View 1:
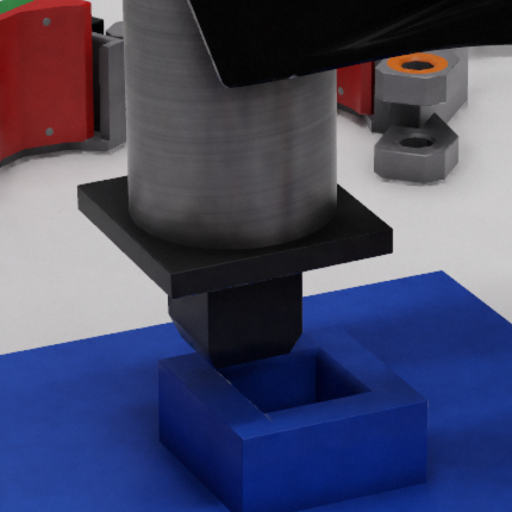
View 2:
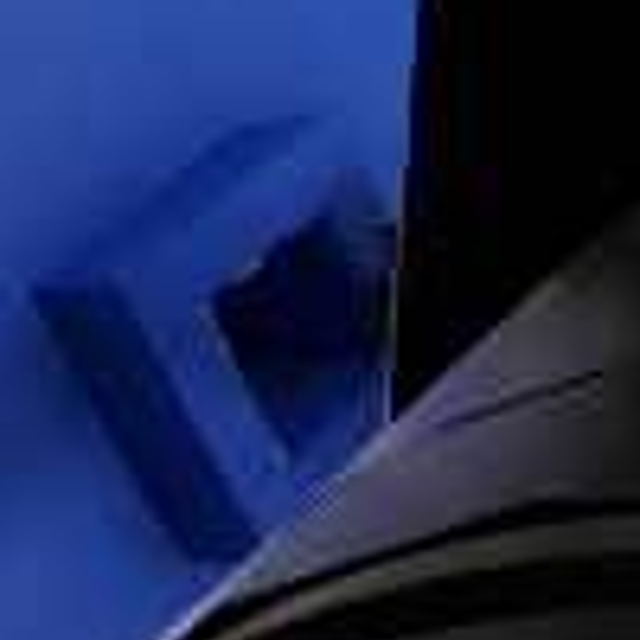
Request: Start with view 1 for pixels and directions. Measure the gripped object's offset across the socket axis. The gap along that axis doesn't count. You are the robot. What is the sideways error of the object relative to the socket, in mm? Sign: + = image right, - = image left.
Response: -11.0 mm

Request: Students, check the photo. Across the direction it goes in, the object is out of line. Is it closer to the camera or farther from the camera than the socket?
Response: Closer

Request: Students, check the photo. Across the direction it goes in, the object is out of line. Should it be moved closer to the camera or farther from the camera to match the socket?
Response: Farther

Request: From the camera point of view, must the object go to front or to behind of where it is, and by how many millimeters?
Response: To behind, 0.9 mm

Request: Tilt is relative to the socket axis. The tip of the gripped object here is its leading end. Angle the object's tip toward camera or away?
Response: toward
